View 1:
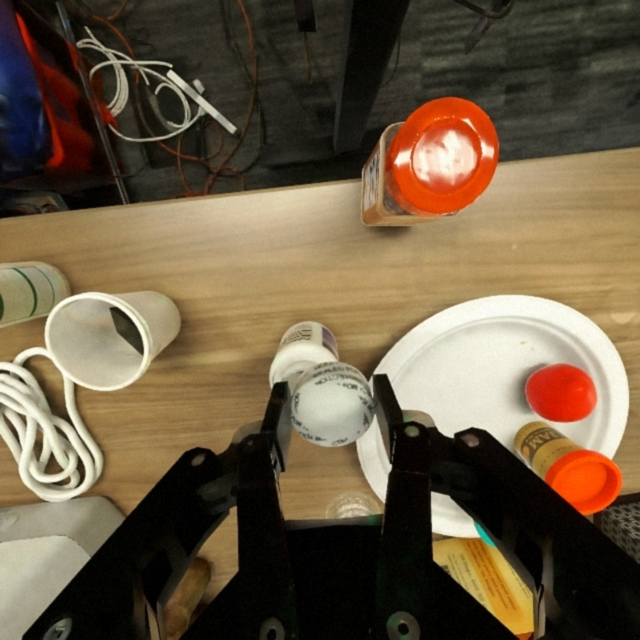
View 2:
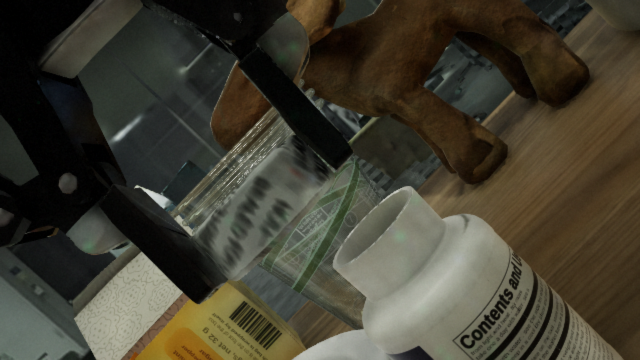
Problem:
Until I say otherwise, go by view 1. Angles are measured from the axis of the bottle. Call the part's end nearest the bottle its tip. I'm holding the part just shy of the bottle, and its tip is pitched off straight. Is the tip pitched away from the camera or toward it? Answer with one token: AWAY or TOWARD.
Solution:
TOWARD
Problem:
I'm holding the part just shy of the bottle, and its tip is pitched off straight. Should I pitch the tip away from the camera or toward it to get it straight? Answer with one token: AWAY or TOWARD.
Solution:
AWAY
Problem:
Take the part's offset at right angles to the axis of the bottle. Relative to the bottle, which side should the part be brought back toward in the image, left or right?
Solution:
Left
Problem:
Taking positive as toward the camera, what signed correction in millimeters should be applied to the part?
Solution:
-9 mm
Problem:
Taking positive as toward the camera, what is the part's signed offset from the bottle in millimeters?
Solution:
+9 mm
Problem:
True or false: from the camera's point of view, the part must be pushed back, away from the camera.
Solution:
True
